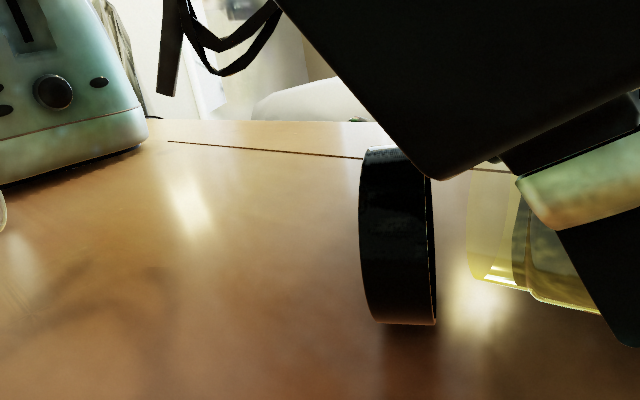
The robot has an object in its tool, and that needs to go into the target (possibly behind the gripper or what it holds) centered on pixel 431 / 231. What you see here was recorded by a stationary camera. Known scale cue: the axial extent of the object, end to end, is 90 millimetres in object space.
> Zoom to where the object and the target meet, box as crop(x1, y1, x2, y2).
crop(300, 60, 640, 400)
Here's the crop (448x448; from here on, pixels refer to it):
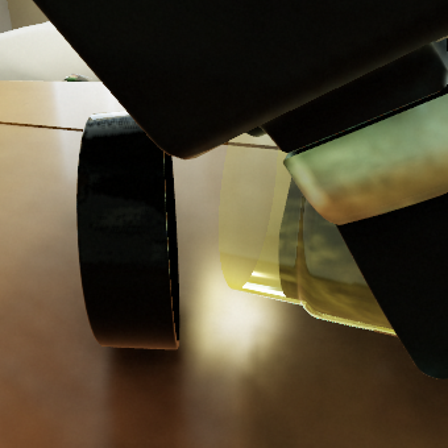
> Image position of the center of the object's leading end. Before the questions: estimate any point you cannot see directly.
(252, 186)
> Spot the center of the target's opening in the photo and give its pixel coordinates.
(172, 225)
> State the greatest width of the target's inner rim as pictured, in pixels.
230 px
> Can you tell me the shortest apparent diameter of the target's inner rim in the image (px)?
10 px
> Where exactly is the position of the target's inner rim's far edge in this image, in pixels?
(176, 222)
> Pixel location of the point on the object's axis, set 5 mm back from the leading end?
(280, 189)
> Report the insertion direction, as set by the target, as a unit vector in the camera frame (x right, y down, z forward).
[-0.95, 0.05, 0.29]
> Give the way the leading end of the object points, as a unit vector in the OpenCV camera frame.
[-0.80, -0.11, 0.58]
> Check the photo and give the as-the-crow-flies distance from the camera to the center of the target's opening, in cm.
10.5 cm
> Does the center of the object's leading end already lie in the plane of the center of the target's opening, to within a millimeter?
no
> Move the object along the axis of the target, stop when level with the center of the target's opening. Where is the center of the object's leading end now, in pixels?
(172, 190)
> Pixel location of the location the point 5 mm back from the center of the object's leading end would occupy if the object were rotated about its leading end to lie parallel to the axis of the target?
(280, 185)
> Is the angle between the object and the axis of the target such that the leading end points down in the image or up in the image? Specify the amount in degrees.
up, 10°
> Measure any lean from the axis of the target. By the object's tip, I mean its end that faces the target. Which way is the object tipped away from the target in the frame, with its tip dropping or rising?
rising
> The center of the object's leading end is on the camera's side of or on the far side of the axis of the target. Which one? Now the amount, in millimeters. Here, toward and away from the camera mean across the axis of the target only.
Hard to tell from this view: probably between 4 mm to the camera's side and 17 mm to the far side. A closer look or another angle would help.
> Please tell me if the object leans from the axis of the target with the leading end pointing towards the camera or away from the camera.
away
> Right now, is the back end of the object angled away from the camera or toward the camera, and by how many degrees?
Toward the camera, 19 degrees
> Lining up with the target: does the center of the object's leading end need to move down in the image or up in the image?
down
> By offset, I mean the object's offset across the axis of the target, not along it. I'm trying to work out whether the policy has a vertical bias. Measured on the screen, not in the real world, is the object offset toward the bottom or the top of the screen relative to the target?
Top
